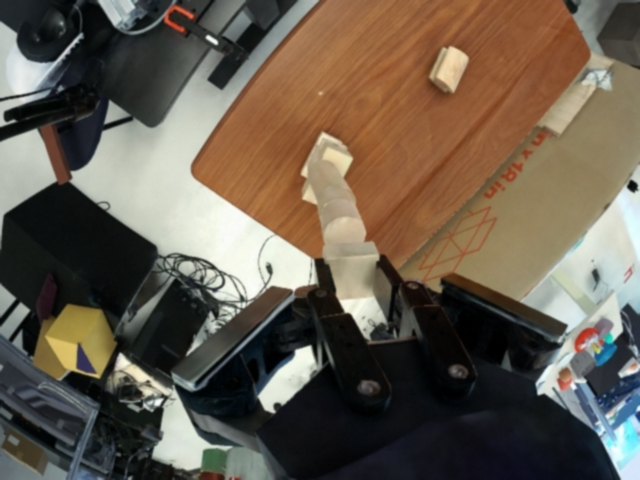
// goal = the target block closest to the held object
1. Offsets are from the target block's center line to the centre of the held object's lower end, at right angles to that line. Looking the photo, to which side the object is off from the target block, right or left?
Left
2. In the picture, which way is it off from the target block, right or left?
left
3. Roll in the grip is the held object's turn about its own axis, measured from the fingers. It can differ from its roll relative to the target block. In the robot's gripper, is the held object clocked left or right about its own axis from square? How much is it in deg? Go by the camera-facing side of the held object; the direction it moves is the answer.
1° left
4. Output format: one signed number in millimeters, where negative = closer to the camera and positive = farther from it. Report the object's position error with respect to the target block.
2.3
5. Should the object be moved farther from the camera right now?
No
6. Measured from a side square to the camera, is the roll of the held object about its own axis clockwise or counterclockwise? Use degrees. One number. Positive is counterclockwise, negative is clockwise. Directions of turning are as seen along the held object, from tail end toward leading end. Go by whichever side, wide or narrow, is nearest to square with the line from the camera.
-14
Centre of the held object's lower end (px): [347, 264]
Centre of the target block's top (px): [344, 236]
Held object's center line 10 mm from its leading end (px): [350, 274]
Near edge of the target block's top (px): [339, 217]
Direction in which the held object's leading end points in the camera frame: [-0.09, -0.51, 0.86]
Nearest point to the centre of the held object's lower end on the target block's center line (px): [351, 259]
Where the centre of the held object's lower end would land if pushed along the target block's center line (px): [341, 239]
